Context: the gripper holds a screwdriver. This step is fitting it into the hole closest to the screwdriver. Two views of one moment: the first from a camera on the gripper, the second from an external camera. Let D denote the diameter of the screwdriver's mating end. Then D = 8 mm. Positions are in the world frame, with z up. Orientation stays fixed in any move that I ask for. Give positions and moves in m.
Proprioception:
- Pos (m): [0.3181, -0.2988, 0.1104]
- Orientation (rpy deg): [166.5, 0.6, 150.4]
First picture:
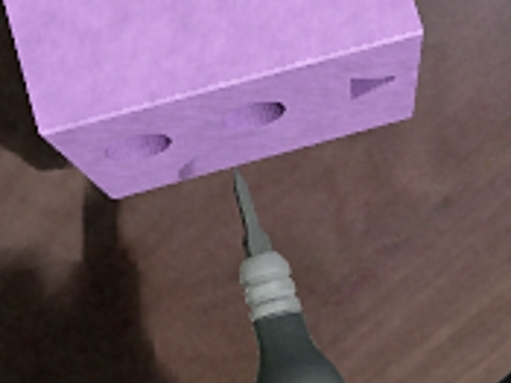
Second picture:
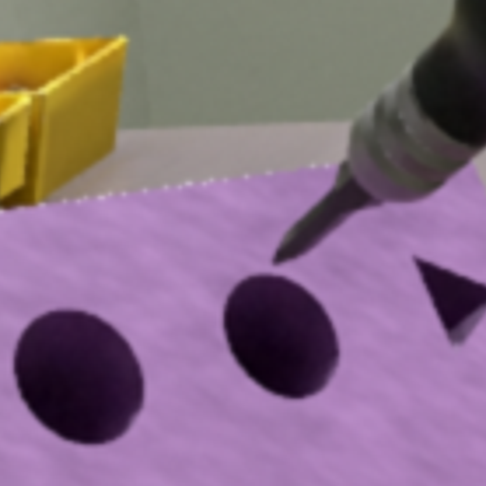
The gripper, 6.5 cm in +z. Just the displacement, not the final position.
[0.0000, 0.0000, 0.0650]
